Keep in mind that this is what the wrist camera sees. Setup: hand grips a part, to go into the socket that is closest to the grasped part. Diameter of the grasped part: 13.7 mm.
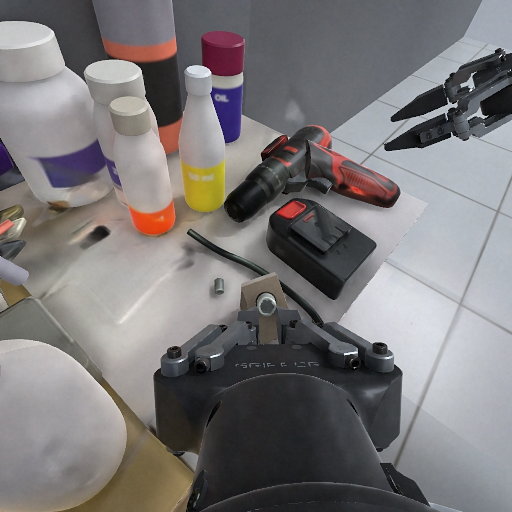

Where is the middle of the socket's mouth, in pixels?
(266,302)
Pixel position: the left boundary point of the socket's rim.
(255,302)
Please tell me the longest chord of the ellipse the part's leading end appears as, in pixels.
18 px
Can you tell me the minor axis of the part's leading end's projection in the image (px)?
18 px
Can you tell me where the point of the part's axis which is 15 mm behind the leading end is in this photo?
(266,306)
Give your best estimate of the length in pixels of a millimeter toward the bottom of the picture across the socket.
1.3
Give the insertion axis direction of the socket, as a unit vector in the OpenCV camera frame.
[-0.01, -0.03, 1.00]
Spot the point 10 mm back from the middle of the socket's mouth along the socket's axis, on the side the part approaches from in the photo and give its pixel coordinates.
(266,304)
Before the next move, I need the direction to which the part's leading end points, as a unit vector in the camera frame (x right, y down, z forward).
[0.01, -0.06, 1.00]
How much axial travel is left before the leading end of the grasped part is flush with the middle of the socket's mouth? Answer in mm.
Unclear when looking along the axis: roughly 4 to 30 mm. A side view would help.
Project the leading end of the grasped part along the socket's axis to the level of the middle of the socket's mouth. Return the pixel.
(265,300)
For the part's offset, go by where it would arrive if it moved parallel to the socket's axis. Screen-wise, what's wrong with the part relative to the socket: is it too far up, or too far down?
It's too far up on the screen.
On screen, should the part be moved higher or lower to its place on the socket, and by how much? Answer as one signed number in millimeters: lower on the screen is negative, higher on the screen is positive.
-1.5 mm
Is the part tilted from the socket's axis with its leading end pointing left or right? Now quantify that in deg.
right, 1°
